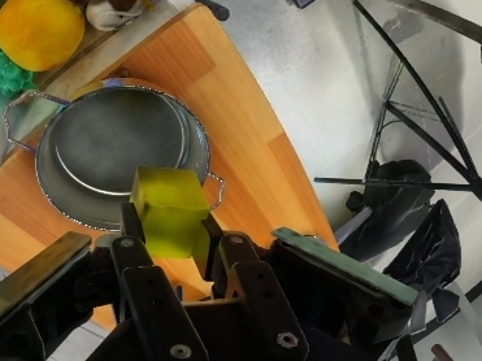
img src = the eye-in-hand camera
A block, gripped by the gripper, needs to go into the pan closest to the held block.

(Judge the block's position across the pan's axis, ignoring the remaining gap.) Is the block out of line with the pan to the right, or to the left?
right

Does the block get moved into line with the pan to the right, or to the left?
left

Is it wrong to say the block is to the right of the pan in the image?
No

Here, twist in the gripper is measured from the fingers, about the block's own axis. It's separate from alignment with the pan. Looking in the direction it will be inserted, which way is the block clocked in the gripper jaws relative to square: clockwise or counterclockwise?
Clockwise

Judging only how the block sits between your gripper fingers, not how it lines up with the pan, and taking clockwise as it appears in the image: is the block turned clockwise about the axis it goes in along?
Yes

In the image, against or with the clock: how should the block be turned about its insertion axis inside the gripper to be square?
against the clock

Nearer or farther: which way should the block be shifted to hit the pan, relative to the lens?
Farther
